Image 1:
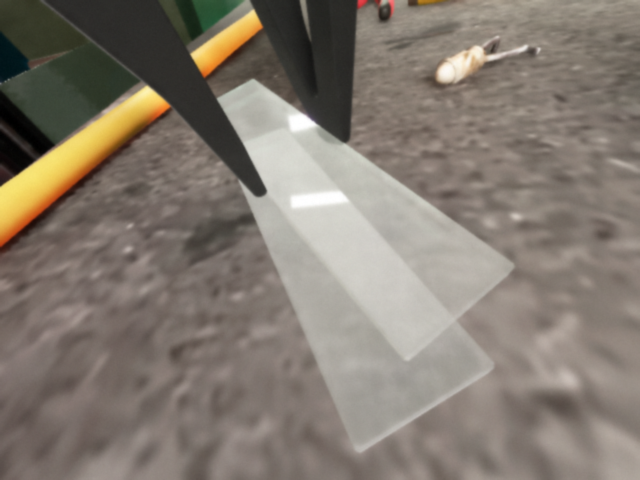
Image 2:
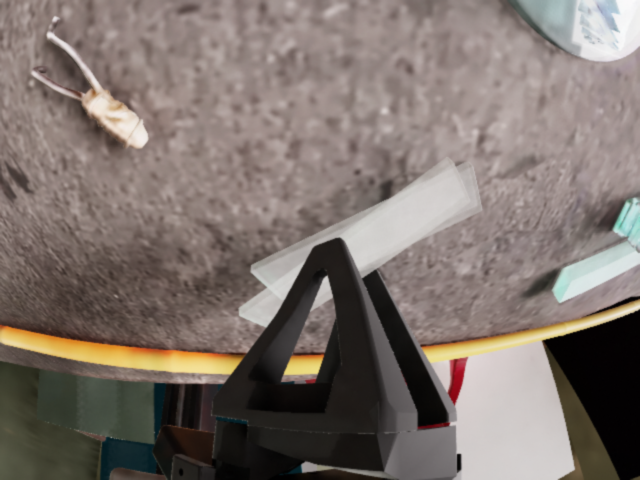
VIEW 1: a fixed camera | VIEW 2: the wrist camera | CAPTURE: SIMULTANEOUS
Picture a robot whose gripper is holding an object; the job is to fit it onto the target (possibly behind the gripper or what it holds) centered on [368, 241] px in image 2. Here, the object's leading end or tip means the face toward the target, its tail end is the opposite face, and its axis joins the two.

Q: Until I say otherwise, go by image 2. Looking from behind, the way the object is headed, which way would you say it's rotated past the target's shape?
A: Counterclockwise.
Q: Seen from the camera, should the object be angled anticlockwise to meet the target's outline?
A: No
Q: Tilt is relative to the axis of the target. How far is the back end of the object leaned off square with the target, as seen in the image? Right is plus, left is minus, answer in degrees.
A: 7.6°
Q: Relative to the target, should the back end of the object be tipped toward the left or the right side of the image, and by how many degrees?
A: Toward the left side, 7.6 degrees
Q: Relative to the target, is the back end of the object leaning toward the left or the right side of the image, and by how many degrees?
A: Toward the right side, 7.6 degrees
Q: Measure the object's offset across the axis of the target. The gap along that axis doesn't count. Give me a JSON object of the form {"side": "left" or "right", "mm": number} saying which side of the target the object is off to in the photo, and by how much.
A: {"side": "left", "mm": 9.9}
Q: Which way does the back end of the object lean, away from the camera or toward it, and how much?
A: Away from the camera, 3.9 degrees.
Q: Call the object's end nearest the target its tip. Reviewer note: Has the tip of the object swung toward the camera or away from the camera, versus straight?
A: The tip has swung 3.9° toward the camera.
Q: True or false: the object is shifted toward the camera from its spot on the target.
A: True
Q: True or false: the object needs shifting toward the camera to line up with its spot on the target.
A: False
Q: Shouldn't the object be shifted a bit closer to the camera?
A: No
